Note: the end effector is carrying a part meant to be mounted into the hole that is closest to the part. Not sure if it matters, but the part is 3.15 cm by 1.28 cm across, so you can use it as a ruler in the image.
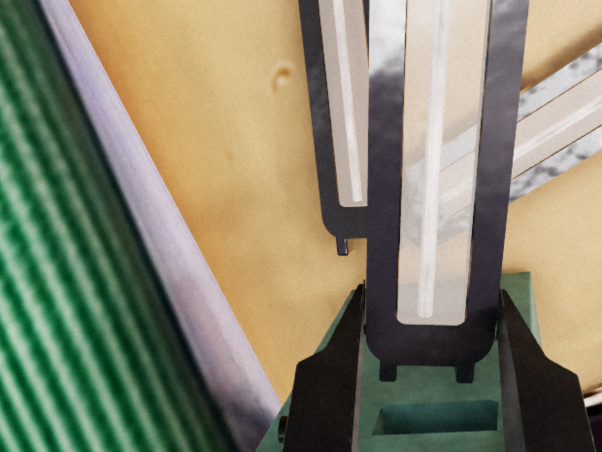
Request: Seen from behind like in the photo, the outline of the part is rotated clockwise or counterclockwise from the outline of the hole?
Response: counterclockwise

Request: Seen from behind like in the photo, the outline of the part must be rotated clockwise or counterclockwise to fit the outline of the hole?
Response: clockwise

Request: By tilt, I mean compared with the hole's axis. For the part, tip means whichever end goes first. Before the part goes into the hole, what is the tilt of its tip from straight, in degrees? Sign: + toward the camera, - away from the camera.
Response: -10°

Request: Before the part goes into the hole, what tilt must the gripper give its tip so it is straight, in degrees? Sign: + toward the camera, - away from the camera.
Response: +10°

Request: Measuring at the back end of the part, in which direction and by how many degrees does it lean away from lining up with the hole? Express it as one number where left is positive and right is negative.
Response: -12°

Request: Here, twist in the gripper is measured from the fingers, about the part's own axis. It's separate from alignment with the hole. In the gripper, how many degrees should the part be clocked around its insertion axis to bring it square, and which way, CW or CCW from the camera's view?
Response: 2° CW

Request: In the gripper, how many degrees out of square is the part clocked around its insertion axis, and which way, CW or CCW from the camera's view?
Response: 2° CCW

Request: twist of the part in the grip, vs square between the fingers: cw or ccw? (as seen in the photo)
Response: ccw
